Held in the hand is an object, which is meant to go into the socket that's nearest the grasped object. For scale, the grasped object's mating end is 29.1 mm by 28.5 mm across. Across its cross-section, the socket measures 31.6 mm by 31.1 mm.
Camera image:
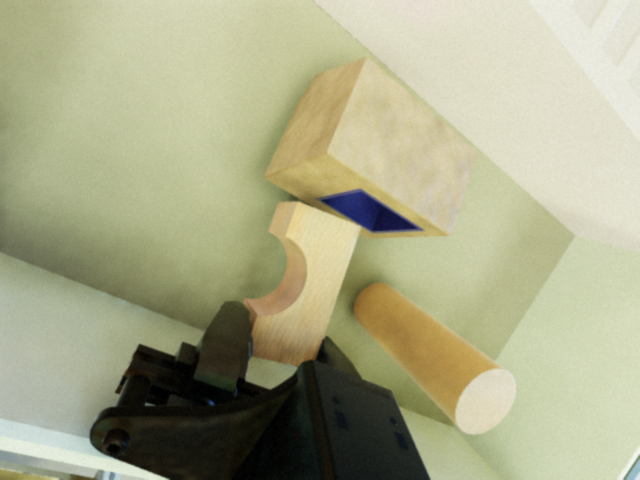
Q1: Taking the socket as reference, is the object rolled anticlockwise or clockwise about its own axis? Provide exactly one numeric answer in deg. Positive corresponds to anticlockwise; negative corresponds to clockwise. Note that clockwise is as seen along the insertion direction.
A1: 7
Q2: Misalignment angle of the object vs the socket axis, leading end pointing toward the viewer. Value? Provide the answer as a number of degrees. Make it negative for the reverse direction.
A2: 11
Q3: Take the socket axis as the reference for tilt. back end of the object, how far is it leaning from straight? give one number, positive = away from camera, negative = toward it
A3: +11°
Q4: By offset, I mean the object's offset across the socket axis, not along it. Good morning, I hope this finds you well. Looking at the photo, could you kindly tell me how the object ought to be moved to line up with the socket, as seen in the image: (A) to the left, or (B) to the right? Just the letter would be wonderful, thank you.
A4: B
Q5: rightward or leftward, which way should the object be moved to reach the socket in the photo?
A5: rightward
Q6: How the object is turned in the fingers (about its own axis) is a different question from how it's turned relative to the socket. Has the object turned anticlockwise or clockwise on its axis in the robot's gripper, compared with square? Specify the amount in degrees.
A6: 2° clockwise
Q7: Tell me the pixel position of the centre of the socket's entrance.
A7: (367, 214)
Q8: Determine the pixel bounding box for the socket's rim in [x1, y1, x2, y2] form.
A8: [320, 191, 418, 231]
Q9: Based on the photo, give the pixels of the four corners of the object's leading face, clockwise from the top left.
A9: (278, 201), (297, 201), (362, 226), (334, 223)
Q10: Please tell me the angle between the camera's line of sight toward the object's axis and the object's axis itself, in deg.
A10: 84
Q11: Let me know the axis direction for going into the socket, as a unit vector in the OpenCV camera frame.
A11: [0.36, -0.90, 0.23]
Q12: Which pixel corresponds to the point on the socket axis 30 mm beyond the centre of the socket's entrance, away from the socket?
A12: (342, 279)
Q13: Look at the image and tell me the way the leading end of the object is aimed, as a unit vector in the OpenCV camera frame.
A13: [0.33, -0.94, 0.04]
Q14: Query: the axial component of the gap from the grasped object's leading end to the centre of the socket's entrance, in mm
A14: 7.6
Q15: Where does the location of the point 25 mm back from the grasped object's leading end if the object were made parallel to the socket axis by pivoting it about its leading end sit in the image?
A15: (296, 267)
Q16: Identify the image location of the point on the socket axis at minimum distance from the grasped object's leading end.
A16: (361, 229)
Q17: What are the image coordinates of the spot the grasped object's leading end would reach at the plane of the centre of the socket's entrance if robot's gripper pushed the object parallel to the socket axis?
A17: (324, 197)
